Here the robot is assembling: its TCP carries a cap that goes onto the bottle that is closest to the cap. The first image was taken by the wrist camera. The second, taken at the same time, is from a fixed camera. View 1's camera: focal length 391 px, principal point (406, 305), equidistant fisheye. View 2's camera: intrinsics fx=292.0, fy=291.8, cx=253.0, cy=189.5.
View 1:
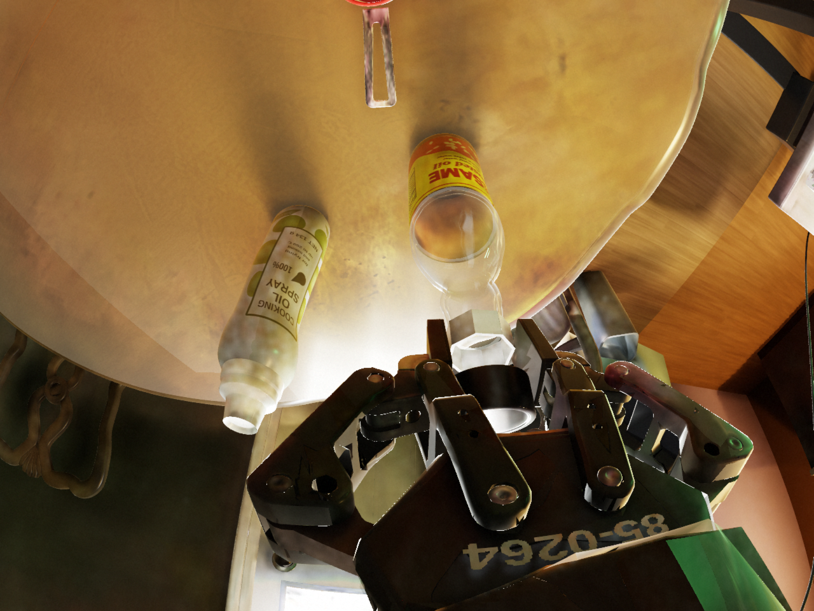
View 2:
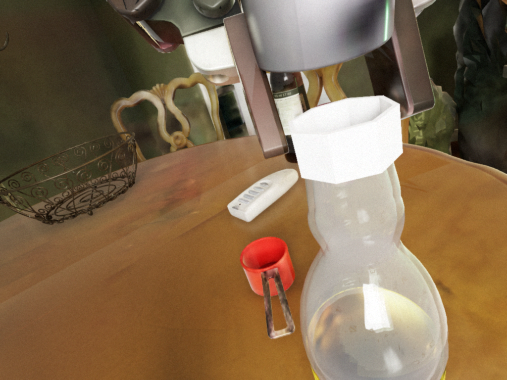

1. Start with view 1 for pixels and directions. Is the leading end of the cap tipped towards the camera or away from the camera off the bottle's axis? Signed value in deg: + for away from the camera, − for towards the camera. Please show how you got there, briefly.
Leading end at (485, 384)
10 mm back along its center line: (488, 407)
If it were straight, that would be at (488, 405)
The difference has a component of 2.1 px away from the camera
At about 1.29 px/mm, that's 2.1 / 1.29 = 1.6 mm
Its rear end leans asin(1.6 / 10) = 9° that way, so its leading end points towards the camera
Final answer: -9
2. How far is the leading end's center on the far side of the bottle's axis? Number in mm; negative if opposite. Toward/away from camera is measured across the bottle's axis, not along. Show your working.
View 1: leading end at (485, 384), bottle at (481, 355)
View 2: leading end at (320, 48), bottle at (338, 113)
Let g be the gap along the axis, d the offset away from view 1's camera, and s the offset to the right in view 1
s ≈ -0.1 mm
In view 1 it looks 11.6 mm out along the axis: 0.79 g + 0.61 d = 11.6
In view 2 it looks 17.6 mm out along the axis: 0.96 g - 0.25 d + 0.14 s = 17.6
Solving: g = 17.4 mm, d = -3.5 mm
Final answer: -3.5
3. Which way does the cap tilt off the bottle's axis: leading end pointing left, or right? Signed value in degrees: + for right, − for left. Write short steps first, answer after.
Leading end at (485, 384)
10 mm back along its center line: (488, 407)
If it were straight, that would be at (488, 405)
The difference has a component of 0.5 px left
At about 2.6 px/mm, that's 0.5 / 2.6 = 0.2 mm
Its rear end leans asin(0.2 / 10) = 1° that way, so its leading end points right
Final answer: 1
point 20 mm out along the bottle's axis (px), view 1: (487, 394)
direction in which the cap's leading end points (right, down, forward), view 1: [-0.02, -0.80, 0.59]
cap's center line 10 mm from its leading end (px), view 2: (316, 5)
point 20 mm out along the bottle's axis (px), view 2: (326, 36)
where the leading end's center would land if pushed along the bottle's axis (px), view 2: (331, 112)
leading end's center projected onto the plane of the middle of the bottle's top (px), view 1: (480, 350)
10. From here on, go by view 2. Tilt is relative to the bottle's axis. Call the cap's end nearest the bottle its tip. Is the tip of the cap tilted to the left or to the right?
The tip is tilted to the left.
